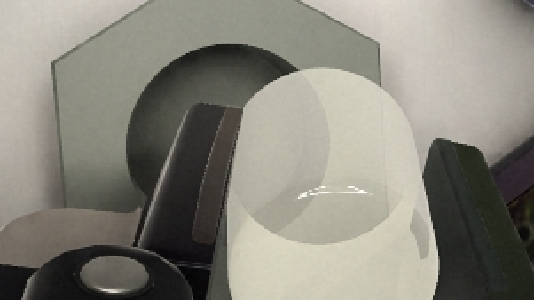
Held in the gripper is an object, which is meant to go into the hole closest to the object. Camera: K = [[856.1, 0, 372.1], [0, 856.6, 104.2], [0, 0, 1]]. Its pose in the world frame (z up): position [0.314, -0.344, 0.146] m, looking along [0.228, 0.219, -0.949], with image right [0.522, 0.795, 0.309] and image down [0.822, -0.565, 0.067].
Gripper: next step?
Swing the object's back end 12° right and 12° up in the image, pivoting on its leading end. Shift the object 10.9 mm left. Then slide it straight in.
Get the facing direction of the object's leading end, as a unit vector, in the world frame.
[-0.07, 0.29, -0.95]
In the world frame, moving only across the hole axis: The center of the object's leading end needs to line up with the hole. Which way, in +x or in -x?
-x
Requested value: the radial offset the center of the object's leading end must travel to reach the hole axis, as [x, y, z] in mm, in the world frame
[-6.8, -8.6, 0.0]
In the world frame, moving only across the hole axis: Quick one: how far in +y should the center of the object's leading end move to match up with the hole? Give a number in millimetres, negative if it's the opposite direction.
-8.6
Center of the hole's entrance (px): (231, 145)
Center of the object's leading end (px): (321, 159)
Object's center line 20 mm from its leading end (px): (328, 216)
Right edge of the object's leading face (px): (414, 161)
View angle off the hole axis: 11°
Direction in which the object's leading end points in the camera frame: [-0.10, -0.28, 0.95]
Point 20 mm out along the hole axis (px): (255, 163)
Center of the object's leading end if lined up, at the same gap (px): (244, 155)
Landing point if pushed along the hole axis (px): (302, 149)
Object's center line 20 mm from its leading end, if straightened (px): (363, 180)
